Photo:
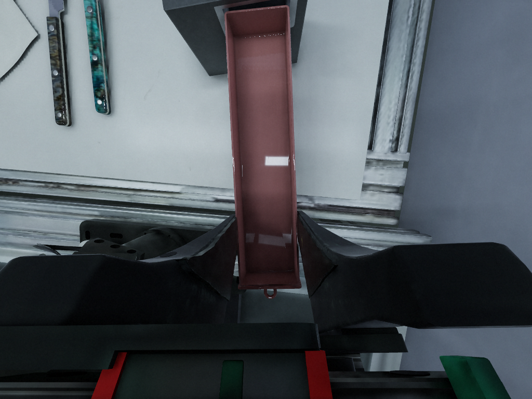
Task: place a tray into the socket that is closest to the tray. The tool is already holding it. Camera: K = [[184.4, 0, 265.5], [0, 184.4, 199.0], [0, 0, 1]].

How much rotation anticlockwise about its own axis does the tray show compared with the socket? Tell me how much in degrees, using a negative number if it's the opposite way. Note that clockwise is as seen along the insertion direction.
-1

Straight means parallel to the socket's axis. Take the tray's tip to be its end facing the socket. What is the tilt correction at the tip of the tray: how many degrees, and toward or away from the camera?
4° toward the camera

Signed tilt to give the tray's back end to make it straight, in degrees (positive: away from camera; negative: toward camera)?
+4°

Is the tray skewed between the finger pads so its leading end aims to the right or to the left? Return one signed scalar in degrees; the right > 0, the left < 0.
0

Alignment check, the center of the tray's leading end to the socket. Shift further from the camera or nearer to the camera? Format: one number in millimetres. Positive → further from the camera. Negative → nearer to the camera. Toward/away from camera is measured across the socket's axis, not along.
-0.1

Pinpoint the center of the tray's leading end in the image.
(257, 22)

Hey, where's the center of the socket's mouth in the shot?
(257, 17)

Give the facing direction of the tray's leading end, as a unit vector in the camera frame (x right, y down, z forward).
[-0.05, -1.00, -0.05]

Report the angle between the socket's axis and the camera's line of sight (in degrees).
52

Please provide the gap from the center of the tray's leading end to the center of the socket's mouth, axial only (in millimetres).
2.8

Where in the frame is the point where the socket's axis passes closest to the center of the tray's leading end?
(258, 21)

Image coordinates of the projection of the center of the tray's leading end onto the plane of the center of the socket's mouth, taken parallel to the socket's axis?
(257, 18)

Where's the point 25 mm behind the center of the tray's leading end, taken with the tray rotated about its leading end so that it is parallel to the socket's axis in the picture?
(261, 57)

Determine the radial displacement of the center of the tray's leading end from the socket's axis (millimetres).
0.2
